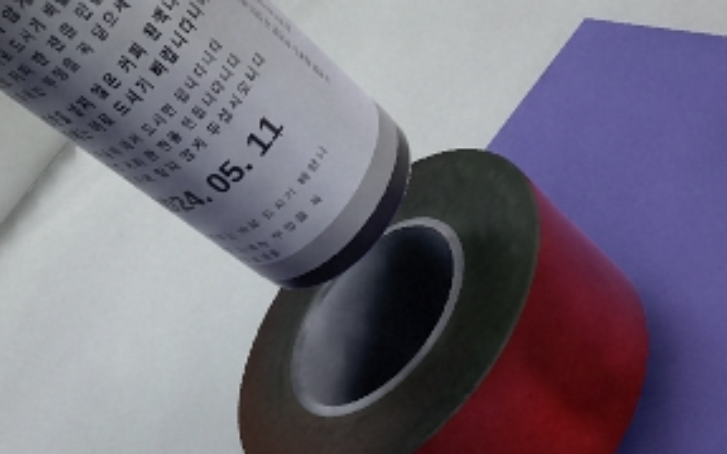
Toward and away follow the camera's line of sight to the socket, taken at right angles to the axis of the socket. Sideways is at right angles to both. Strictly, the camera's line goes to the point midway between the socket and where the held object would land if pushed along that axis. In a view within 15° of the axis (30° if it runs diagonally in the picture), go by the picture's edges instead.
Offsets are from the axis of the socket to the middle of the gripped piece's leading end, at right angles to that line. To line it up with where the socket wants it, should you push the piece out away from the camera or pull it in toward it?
Push out

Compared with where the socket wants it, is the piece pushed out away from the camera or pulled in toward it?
Pulled in

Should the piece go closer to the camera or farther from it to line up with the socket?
Farther

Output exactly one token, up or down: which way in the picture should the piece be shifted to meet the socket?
down

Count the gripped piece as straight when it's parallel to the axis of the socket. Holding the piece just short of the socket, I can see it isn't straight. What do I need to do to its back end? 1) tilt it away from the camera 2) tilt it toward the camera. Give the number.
1

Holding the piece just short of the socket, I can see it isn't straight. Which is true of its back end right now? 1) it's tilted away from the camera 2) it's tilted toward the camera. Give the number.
2
